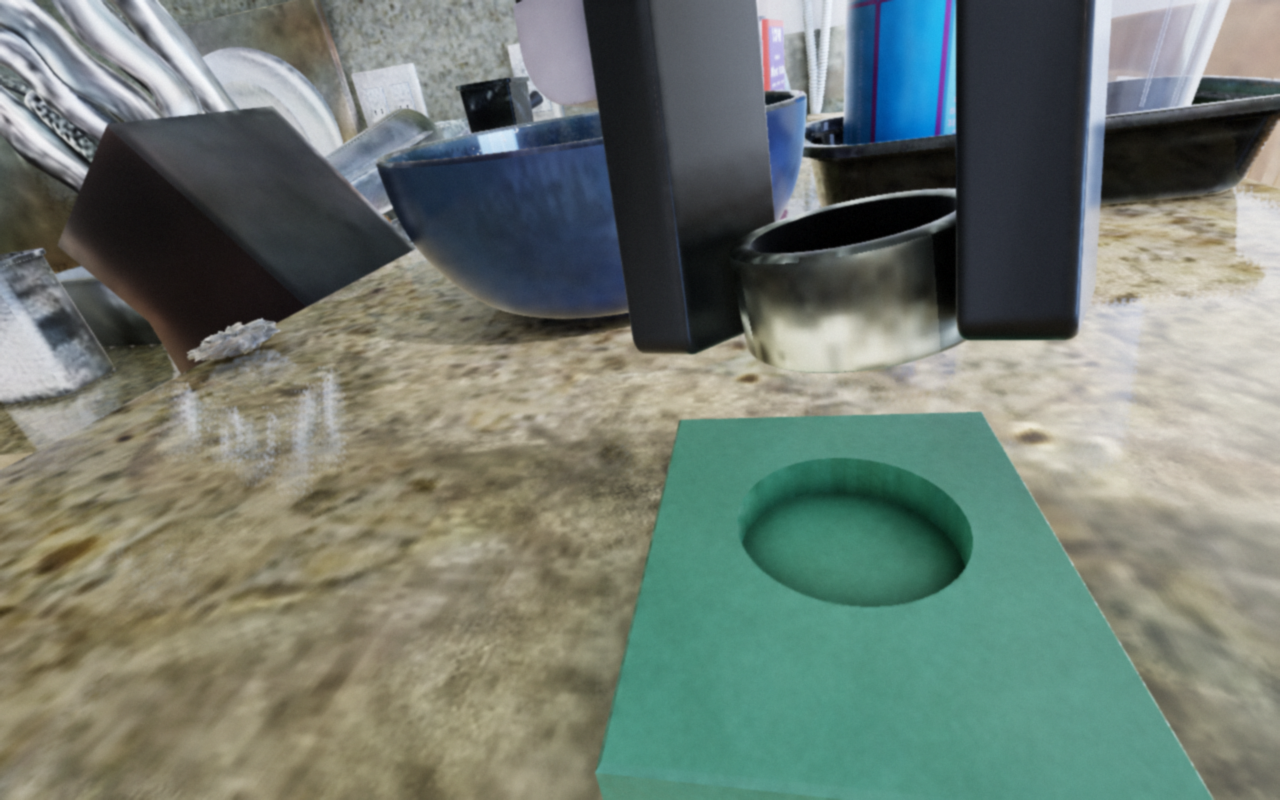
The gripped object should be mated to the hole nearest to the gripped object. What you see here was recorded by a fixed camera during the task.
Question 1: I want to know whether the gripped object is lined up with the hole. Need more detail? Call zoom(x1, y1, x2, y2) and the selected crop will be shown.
zoom(390, 90, 1100, 800)
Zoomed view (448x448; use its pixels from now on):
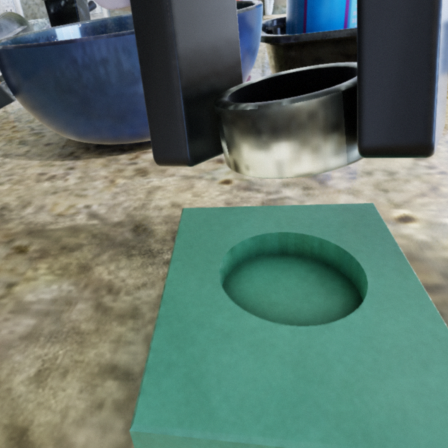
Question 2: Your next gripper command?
Tilt the gripped object's tail end 8 degrees right and 2 degrees to the near side, pivoting on its lower end. Shift the gripped object 4.9 mm to the far side. Then push it straight in.
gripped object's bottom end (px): (297, 148)
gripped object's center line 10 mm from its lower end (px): (289, 89)
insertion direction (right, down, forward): [0.14, 0.87, 0.47]
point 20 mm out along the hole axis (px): (291, 190)
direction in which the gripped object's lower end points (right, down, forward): [0.26, 0.89, 0.39]
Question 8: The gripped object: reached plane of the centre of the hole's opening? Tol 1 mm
no
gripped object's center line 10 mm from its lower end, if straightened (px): (299, 88)
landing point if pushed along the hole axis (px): (292, 287)
